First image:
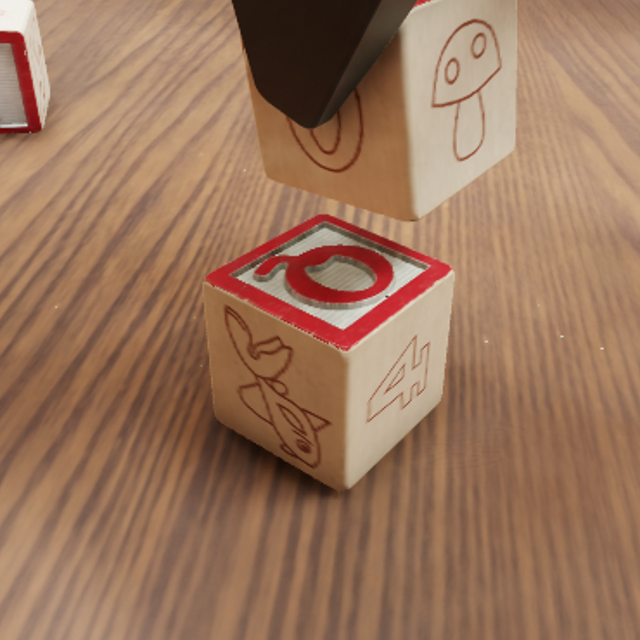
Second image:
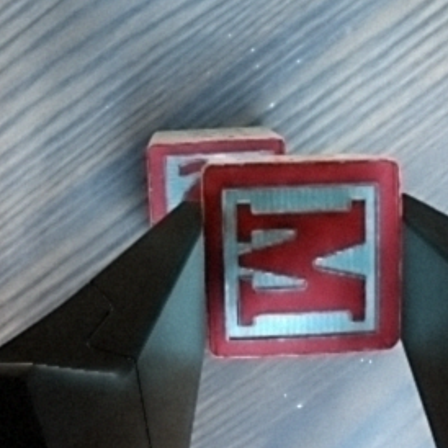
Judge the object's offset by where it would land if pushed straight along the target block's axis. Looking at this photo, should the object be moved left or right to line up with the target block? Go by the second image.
It should be moved left.
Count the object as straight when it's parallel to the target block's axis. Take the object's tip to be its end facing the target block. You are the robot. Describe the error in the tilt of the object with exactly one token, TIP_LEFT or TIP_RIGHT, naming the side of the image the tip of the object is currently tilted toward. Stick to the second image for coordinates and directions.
TIP_RIGHT
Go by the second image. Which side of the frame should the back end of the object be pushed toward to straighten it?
Right
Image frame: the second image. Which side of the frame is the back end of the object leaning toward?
Left
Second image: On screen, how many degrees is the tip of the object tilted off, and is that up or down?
5°, down
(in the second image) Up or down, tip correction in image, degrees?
Up 5°
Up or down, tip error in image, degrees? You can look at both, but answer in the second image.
Down 5°
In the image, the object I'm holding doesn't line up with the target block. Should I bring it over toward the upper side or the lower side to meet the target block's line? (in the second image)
upper
